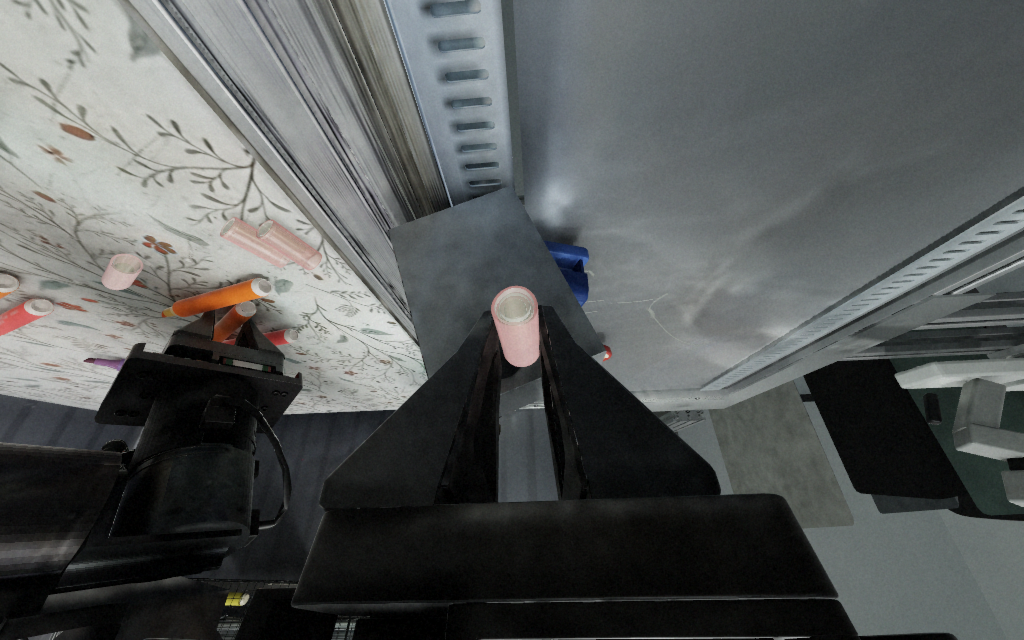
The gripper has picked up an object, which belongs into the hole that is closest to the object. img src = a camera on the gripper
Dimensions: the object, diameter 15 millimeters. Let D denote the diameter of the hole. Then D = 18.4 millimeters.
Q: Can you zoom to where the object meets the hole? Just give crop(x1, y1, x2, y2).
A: crop(440, 280, 580, 420)
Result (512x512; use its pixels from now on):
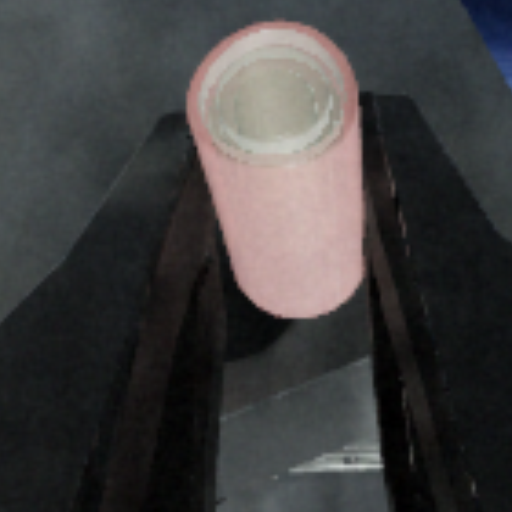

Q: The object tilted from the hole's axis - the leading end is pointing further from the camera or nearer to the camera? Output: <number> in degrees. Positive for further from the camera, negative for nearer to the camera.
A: -1

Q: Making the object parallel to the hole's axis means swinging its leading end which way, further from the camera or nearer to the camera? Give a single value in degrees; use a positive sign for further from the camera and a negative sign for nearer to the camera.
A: 1

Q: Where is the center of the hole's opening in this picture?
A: [223, 285]

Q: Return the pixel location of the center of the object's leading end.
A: [299, 255]

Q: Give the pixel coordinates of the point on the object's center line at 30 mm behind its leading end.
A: [277, 121]

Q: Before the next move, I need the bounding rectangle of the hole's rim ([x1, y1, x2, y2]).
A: [145, 212, 302, 362]

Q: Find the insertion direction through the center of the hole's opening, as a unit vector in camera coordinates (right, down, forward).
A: [0.10, 0.45, 0.89]

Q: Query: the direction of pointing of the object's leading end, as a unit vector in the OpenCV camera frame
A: [0.09, 0.48, 0.87]

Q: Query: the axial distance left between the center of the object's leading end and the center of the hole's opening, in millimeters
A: 6 mm

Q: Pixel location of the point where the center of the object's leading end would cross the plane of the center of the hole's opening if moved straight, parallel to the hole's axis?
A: [303, 274]
